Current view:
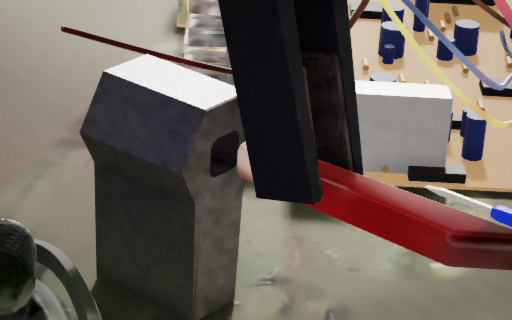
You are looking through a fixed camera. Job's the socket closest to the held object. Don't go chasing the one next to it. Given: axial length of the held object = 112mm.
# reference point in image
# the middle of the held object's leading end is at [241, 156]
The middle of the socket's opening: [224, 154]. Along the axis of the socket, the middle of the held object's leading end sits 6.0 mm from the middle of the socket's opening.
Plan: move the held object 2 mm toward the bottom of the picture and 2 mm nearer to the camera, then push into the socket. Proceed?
Yes. It's already straight, so go ahead.
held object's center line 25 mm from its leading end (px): [298, 177]
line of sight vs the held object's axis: 57 deg
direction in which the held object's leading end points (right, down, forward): [-0.79, -0.30, 0.54]
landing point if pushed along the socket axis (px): [228, 150]
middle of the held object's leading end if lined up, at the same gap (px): [237, 159]
